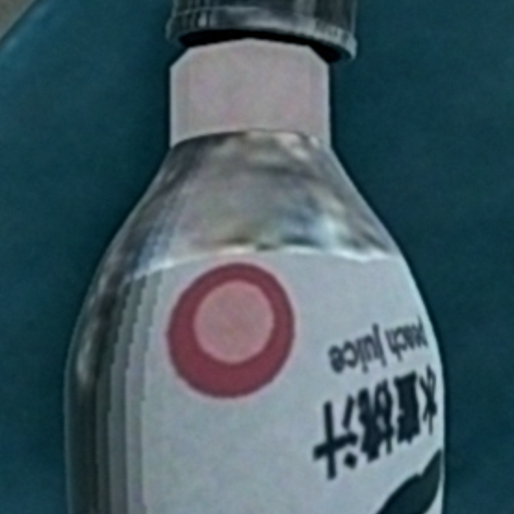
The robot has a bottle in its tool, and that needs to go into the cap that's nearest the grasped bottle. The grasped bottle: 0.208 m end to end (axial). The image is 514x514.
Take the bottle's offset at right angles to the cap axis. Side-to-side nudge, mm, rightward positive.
1.6 mm

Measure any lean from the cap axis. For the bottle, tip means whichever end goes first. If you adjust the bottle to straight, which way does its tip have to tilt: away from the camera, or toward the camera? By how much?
Toward the camera, 7.6 degrees

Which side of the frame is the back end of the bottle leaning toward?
Right

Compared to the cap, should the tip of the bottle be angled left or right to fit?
Right.
